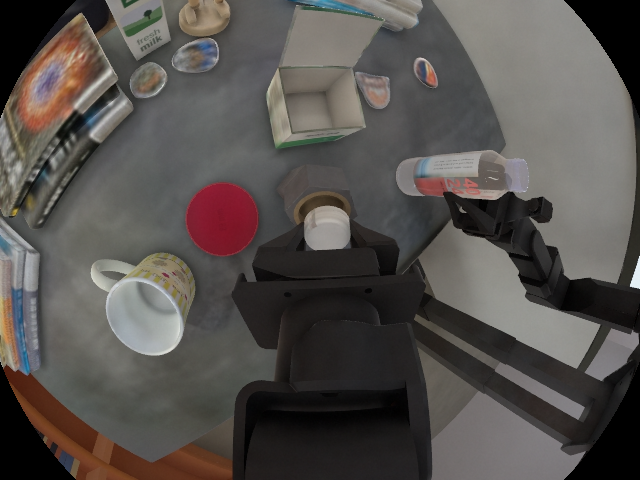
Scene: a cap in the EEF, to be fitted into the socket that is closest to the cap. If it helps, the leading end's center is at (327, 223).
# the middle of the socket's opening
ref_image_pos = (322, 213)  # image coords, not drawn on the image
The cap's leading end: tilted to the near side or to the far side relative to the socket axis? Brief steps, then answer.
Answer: Leading end at (327, 223)
20 mm back along its center line: (327, 238)
If it were straight, that would be at (330, 239)
The difference has a component of 1.4 px to the near side
At about 0.74 px/mm, that's 1.4 / 0.74 = 1.9 mm
Its tail end leans asin(1.9 / 20) = 5° that way, so its leading end points to the far side
So: far side
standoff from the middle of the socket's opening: 10.8 mm
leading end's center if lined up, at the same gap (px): (323, 221)
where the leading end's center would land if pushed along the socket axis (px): (325, 215)
